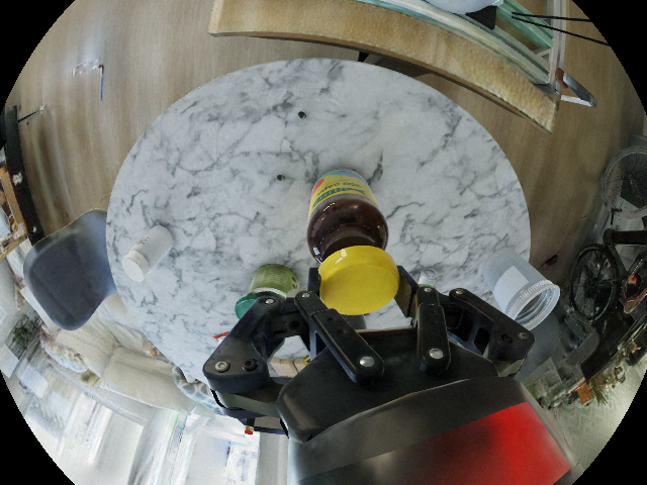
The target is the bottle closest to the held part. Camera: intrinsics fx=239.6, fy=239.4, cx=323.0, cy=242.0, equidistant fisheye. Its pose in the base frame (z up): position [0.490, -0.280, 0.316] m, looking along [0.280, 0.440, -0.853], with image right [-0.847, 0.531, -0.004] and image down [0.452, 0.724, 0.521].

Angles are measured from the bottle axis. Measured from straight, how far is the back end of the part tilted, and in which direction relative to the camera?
7°, away from the camera

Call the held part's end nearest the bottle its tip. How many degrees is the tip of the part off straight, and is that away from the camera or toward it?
7°, toward the camera

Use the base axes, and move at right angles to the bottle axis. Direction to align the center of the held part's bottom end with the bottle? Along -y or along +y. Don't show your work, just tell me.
+y

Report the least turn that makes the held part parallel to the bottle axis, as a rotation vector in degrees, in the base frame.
[7, -2, 0]

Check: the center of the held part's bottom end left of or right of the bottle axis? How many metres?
right, 0.0019 m

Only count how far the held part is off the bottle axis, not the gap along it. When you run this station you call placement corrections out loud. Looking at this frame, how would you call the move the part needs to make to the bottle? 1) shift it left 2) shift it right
1

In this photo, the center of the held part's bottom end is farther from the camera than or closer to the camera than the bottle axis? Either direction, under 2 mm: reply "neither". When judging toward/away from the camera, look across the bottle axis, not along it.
closer

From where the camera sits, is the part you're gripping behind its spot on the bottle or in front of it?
In front

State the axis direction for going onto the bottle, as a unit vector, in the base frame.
[0.00, 0.00, -1.00]

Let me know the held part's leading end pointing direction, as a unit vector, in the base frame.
[-0.03, -0.13, -0.99]

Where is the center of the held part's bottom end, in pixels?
[356, 276]

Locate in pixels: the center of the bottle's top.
[352, 262]

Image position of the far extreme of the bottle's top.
[355, 284]

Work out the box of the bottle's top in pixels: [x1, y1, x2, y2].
[321, 236, 381, 284]

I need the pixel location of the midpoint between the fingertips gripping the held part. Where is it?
[355, 276]

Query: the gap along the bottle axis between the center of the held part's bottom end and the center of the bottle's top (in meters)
0.0304 m

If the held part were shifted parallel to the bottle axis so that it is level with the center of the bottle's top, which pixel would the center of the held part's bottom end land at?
[352, 252]

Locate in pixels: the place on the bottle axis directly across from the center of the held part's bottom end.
[355, 286]

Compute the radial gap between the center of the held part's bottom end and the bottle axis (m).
0.0097 m
